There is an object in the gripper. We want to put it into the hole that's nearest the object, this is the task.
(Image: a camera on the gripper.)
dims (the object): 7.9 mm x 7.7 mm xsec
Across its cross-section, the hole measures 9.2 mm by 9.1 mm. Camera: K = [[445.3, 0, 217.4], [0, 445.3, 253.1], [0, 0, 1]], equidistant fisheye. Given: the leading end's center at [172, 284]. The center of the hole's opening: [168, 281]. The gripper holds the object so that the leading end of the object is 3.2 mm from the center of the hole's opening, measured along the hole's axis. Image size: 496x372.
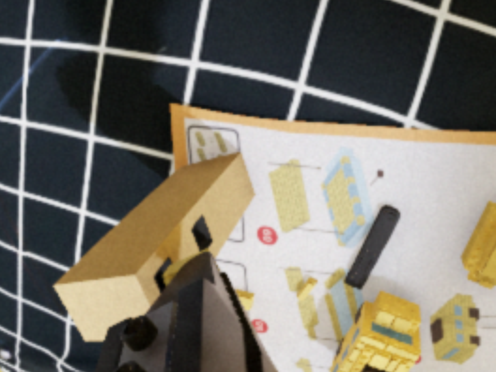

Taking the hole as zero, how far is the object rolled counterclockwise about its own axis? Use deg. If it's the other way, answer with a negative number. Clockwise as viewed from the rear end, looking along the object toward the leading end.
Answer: -3

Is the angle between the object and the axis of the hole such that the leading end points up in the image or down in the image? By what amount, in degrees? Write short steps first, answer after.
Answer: Leading end at [172, 284]
10 mm back along its center line: [206, 270]
If it were straight, that would be at [207, 280]
The difference has a component of 9.9 px up in the image
At about 4.13 px/mm, that's 9.9 / 4.13 = 2.4 mm
Its rear end leans asin(2.4 / 10) = 14° that way, so its leading end points down in the image
=> Down, 14°

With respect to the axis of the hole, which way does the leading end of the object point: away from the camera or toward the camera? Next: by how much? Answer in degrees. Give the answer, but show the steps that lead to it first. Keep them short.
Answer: Leading end at [172, 284]
10 mm back along its center line: [206, 270]
If it were straight, that would be at [207, 280]
The difference has a component of 0.8 px away from the camera
At about 1.92 px/mm, that's 0.8 / 1.92 = 0.4 mm
Its rear end leans asin(0.4 / 10) = 2° that way, so its leading end points toward the camera
=> Toward, 2°

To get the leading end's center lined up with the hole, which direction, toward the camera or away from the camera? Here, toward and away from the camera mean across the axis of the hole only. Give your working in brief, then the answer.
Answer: Leading end at [172, 284], hole at [168, 281]
Gap along the axis ≈ 3.2 mm
Pushed straight in, it lands at [162, 285]
Its miss has a component of 6.5 px toward the camera
Scale that way ≈ 2.11 px/mm
Offset = 6.5 / 2.11 = 3.1 mm
=> Away

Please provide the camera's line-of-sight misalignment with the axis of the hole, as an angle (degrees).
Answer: 57°

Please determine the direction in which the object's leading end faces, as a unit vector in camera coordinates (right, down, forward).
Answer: [-0.85, 0.36, 0.37]

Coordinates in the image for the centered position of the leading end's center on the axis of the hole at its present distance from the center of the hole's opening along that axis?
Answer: [178, 280]
